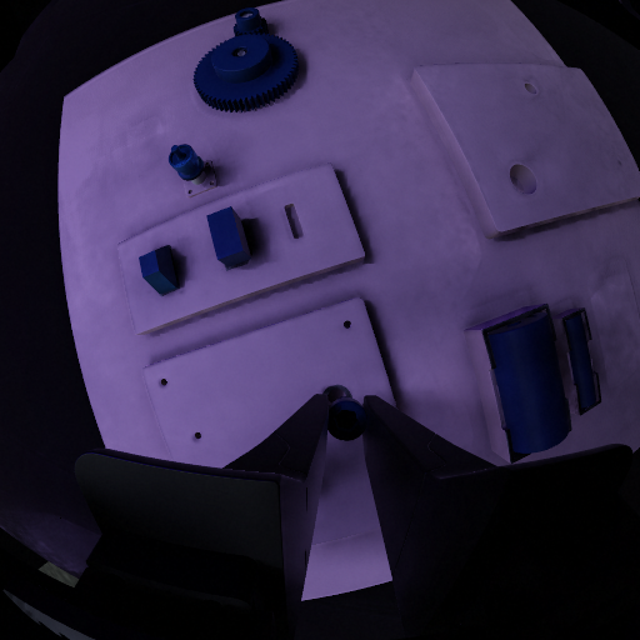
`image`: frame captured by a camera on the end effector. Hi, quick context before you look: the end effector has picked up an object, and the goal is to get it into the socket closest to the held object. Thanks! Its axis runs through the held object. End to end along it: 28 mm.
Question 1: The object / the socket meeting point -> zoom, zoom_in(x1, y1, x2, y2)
zoom_in(270, 340, 400, 470)
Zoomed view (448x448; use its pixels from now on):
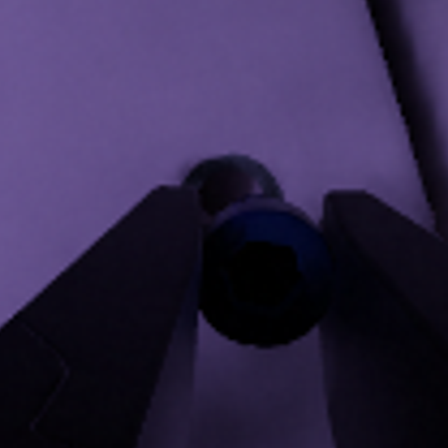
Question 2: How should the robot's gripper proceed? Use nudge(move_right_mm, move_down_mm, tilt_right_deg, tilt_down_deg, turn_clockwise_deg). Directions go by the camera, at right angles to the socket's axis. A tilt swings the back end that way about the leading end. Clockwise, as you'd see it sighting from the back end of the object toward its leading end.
nudge(-2.5, 0.6, 1, 4, 0)
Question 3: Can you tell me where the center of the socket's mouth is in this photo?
(230, 203)
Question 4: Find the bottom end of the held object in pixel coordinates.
(256, 229)
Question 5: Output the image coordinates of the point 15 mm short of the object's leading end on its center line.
(260, 253)
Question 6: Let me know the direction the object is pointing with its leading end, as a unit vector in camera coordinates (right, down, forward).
[0.05, 0.11, 0.99]
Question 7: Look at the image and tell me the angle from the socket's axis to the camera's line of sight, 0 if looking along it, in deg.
12 degrees
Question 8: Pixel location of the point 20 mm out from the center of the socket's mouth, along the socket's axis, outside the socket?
(234, 240)
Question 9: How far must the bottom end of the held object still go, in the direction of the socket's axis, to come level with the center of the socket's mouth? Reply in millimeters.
Unclear when looking along the axis: probably 8 to 23 mm. A side view would settle it.
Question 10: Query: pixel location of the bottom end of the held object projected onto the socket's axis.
(234, 235)
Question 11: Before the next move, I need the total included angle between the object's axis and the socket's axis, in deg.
4 degrees
